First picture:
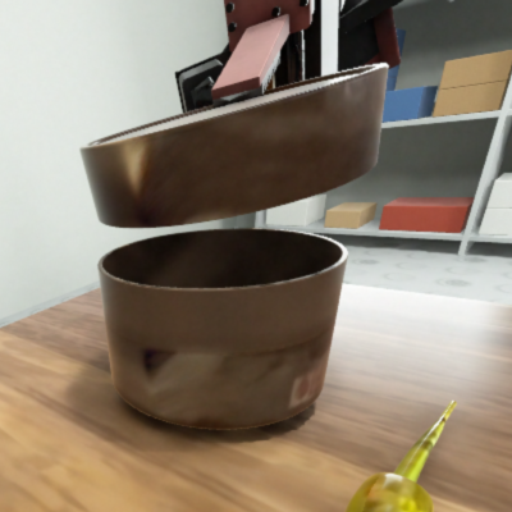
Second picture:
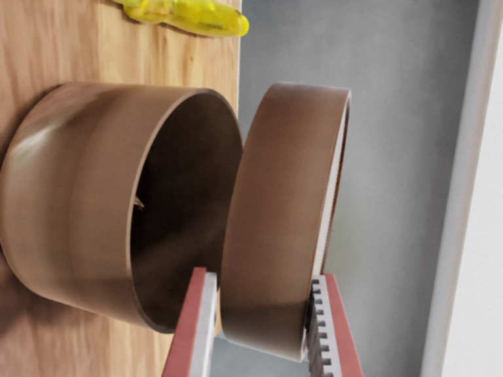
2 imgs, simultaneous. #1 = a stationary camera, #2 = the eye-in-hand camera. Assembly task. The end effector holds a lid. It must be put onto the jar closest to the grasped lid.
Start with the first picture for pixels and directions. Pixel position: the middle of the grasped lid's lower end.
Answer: (222, 185)
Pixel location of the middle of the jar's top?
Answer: (213, 252)
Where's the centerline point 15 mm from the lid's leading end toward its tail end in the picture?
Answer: (219, 142)
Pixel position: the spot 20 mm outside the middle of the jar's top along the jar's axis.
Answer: (214, 200)
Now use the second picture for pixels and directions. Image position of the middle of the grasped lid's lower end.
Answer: (261, 211)
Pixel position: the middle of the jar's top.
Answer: (200, 211)
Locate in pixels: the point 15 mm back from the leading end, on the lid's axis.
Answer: (299, 218)
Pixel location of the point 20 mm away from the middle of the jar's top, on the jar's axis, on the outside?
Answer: (246, 219)
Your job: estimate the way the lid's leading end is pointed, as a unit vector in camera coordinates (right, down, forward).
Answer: [-0.96, -0.17, 0.21]
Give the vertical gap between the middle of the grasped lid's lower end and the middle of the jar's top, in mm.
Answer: 25.4 mm
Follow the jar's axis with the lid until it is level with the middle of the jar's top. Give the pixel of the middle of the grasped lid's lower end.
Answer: (201, 201)
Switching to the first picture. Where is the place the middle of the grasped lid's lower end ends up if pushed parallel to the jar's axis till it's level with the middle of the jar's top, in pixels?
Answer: (220, 253)
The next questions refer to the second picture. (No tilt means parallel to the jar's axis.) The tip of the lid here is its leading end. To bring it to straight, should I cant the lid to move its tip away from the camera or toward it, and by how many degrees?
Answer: Tip away from the camera, 8°
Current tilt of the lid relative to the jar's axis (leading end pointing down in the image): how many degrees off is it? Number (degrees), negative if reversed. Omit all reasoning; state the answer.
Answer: -1
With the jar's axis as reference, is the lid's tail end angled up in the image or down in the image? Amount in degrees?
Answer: Down, 1 deg
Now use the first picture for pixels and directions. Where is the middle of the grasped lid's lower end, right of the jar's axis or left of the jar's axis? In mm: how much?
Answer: Right, 2.9 mm
